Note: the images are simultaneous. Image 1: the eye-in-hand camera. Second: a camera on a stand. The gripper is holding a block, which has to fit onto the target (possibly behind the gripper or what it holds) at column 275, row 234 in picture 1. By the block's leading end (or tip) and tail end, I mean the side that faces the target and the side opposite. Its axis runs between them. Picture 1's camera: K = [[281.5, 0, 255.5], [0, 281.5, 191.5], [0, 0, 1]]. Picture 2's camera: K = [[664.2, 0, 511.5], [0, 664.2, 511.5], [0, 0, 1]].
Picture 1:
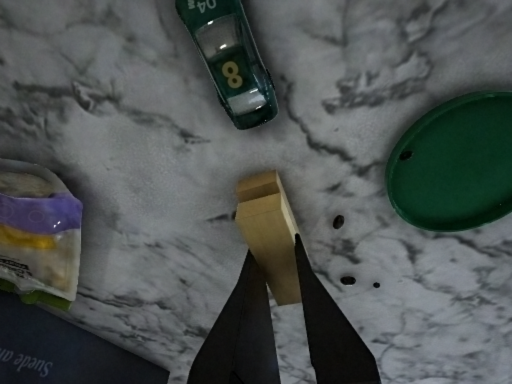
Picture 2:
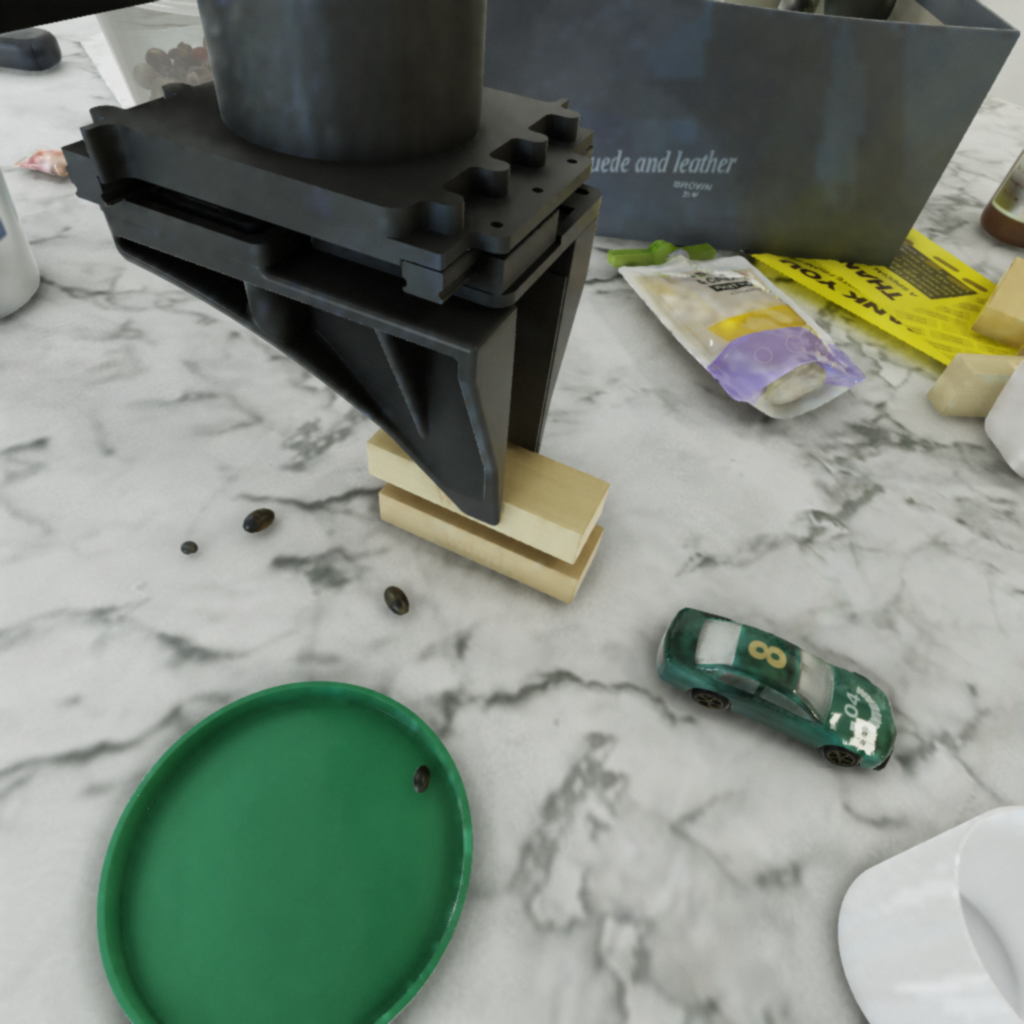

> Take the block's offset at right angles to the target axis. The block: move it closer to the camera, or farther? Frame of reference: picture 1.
Closer
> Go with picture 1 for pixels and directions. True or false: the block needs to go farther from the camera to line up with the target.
False
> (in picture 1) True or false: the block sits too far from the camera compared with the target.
True
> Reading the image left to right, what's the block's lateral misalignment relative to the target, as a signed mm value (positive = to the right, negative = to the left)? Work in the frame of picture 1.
+1.9 mm
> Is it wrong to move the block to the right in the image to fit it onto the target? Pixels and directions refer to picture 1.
Yes
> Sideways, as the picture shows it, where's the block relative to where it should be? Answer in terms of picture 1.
Too far right
